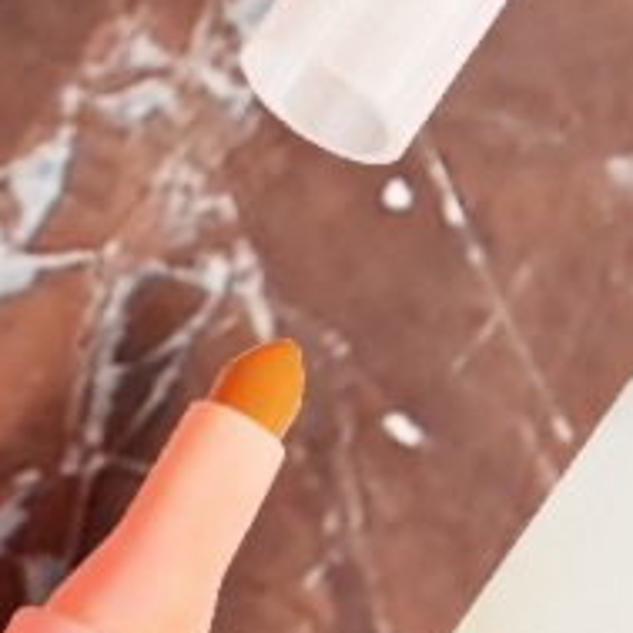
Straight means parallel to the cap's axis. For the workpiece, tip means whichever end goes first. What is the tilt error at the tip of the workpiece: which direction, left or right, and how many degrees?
Left, 4°
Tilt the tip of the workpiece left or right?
Right
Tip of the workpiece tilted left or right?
Left
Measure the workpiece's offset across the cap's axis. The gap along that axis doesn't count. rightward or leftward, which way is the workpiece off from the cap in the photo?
rightward
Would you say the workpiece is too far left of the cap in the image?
No
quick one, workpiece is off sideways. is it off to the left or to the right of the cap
to the right
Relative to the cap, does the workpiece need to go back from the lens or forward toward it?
Back from the lens, 2.5 mm.
